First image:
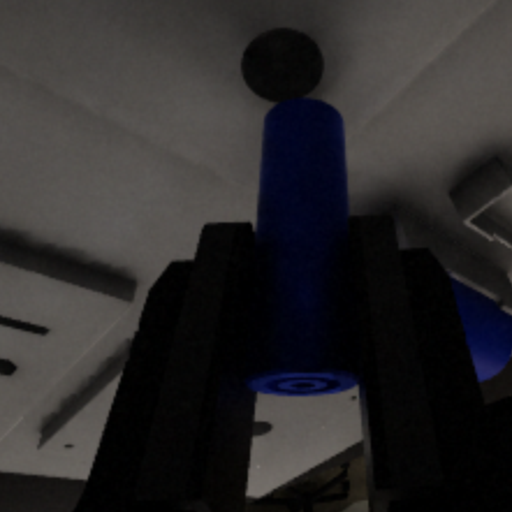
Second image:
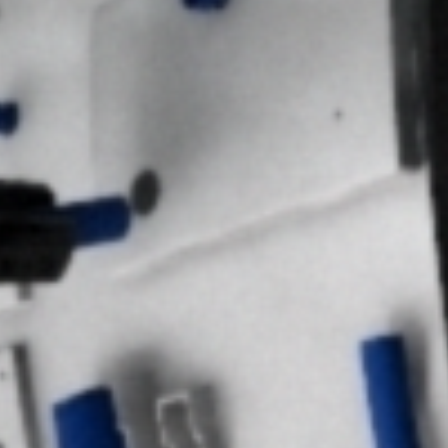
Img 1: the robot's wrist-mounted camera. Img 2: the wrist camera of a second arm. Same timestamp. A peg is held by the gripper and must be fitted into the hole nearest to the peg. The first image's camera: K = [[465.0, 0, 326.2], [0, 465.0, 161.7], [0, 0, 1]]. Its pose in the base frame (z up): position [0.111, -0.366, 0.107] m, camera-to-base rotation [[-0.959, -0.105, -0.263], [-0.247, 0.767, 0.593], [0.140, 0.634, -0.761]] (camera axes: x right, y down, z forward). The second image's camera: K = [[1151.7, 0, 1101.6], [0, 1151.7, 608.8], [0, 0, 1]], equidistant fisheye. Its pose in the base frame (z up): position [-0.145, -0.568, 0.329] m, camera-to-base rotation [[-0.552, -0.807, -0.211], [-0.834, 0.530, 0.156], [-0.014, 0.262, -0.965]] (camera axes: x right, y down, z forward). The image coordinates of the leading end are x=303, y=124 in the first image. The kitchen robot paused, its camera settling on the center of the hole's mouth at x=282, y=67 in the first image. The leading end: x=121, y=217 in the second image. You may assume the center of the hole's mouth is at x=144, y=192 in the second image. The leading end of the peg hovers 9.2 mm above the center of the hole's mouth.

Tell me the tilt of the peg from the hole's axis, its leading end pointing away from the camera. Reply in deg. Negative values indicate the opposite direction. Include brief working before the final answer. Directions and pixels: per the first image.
If it were straight, the peg would be seen about 35° from end-on
It's seen about 49° from end-on
Its back end leans 49 - 35 = 14° away from the camera, so its leading end points towards the camera
=> -14
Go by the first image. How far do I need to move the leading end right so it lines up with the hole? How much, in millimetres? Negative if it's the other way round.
-2.4
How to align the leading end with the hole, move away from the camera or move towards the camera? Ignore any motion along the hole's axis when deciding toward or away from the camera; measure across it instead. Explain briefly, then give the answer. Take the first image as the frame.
The first image: leading end at x=303, y=124, hole at x=282, y=67
The second image: leading end at x=121, y=217, hole at x=144, y=192
Let g be the gap along the axis, d the offset away from the first image's camera, and s the offset to the right in the first image
s ≈ 2.4 mm
In the first image it looks 11.8 mm out along the axis: 0.47 g + 0.88 d - 0.02 s = 11.8
In the second image it looks 7.9 mm out along the axis: 0.74 g + 0.29 d - 0.6 s = 7.9
Solving: g = 9.3 mm, d = 8.5 mm
=> Towards
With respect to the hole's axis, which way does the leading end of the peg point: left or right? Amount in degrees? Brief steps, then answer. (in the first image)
Leading end at x=303, y=124
30 mm back along its center line: x=303, y=262
If it were straight, that would be at x=323, y=236
The difference has a component of 24.8 px left
At about 6.29 px/mm, that's 24.8 / 6.29 = 3.9 mm
Its back end leans asin(3.9 / 30) = 7° that way, so its leading end points right
=> Right, 7°
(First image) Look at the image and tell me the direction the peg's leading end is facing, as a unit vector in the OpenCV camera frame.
[-0.03, -0.80, 0.60]
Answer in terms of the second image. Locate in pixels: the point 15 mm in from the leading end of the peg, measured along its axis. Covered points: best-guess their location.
x=87, y=223
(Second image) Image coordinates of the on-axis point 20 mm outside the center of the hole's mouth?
x=105, y=191
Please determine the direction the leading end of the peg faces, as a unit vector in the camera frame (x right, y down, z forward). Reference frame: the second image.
[0.25, -0.35, 0.90]
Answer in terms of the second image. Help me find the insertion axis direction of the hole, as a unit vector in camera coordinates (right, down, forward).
[0.01, -0.26, 0.96]
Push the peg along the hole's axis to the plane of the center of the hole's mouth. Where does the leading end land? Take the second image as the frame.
x=139, y=217
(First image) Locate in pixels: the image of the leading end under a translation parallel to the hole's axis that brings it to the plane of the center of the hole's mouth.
x=299, y=100
